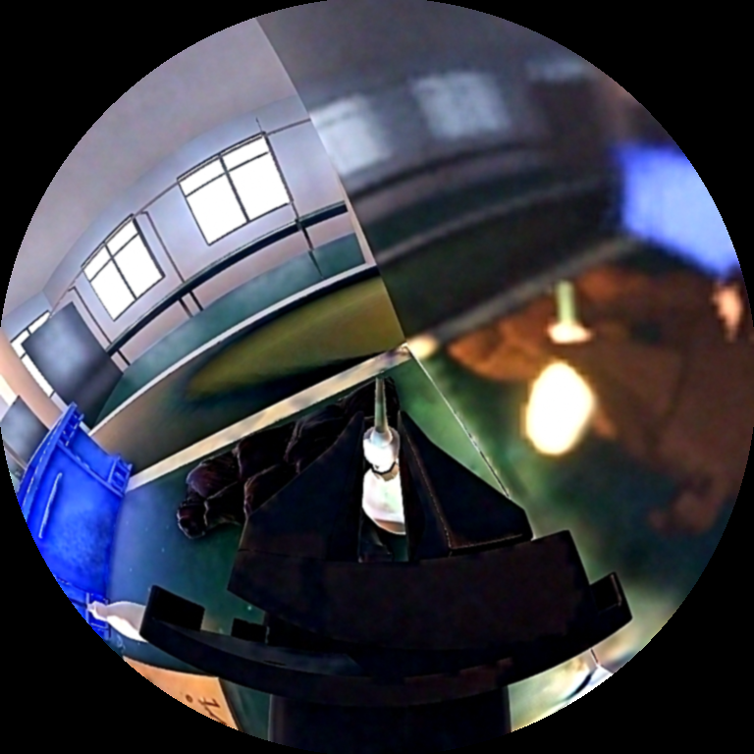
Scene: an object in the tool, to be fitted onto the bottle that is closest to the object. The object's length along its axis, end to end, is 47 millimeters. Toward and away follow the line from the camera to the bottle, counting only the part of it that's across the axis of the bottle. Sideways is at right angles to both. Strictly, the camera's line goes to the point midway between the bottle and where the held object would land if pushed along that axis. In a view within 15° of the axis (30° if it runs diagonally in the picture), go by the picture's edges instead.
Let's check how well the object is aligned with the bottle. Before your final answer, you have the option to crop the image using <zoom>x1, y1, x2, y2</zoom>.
<zoom>320, 370, 430, 480</zoom>
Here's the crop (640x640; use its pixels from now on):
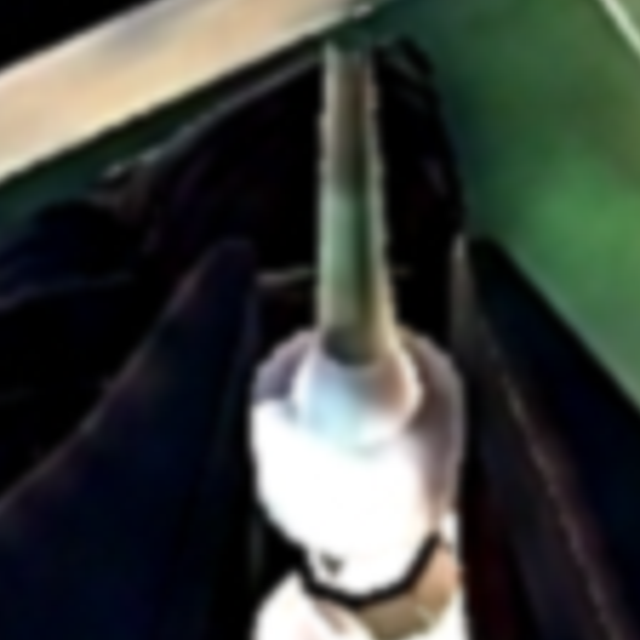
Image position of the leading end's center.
(358, 471)
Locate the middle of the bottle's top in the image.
(364, 540)
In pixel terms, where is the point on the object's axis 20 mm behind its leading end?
(354, 323)
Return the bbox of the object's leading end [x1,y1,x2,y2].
[254, 385, 463, 563]
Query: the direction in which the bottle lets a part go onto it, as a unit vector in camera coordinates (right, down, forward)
[0.28, 0.70, 0.66]
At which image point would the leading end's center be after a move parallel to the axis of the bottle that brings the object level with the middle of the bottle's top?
(366, 485)
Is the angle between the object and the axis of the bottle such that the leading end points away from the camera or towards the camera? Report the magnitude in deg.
6 deg away
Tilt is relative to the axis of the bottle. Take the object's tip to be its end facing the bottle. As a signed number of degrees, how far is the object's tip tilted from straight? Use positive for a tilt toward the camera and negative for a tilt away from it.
-6°
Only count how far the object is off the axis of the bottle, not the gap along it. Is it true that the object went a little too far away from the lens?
Yes
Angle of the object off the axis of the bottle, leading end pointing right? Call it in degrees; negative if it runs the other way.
-13
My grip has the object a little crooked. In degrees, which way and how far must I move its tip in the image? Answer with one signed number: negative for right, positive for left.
-13°
